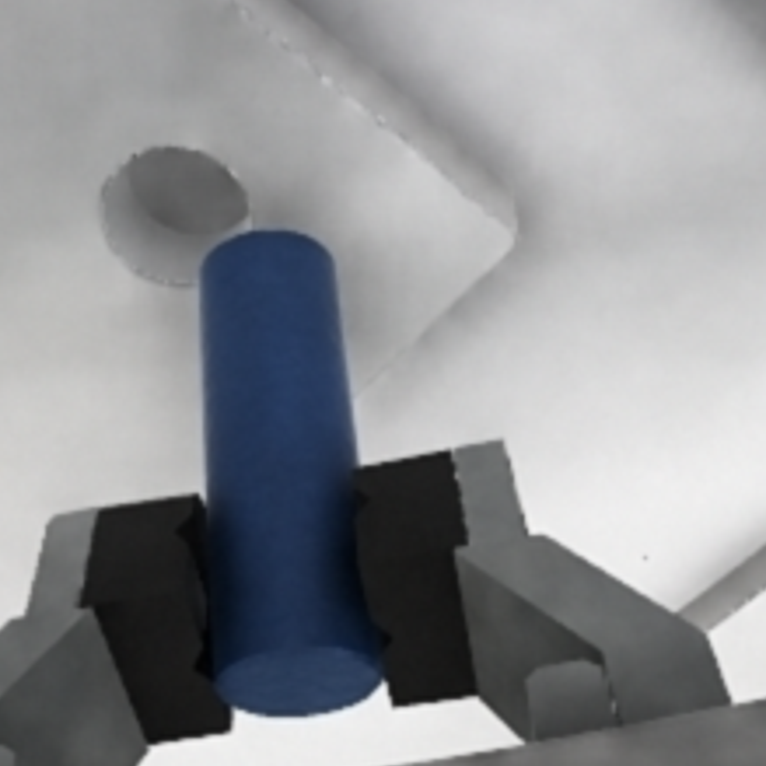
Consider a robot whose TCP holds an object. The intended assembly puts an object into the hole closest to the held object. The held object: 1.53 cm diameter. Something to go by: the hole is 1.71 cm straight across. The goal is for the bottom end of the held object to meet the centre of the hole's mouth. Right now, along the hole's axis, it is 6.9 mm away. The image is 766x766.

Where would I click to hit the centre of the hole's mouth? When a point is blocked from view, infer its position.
(175, 219)

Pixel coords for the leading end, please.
(267, 273)

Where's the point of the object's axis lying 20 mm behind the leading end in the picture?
(278, 422)

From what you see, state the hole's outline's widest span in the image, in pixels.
152

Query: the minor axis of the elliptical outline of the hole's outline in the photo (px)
136

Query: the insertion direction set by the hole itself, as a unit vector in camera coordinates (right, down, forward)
[0.05, -0.53, 0.85]

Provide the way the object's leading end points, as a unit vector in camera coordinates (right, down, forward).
[-0.10, -0.81, 0.58]

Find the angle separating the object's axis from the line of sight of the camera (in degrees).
49

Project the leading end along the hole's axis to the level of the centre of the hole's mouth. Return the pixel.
(274, 246)

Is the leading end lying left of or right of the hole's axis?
right

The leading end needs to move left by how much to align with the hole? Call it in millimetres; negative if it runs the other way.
11.9

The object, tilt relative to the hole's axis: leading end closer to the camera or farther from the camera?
closer

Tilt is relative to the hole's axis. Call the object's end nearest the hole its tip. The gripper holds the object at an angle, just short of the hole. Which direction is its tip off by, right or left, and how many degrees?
Left, 15 degrees

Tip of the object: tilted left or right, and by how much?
Left by 15°
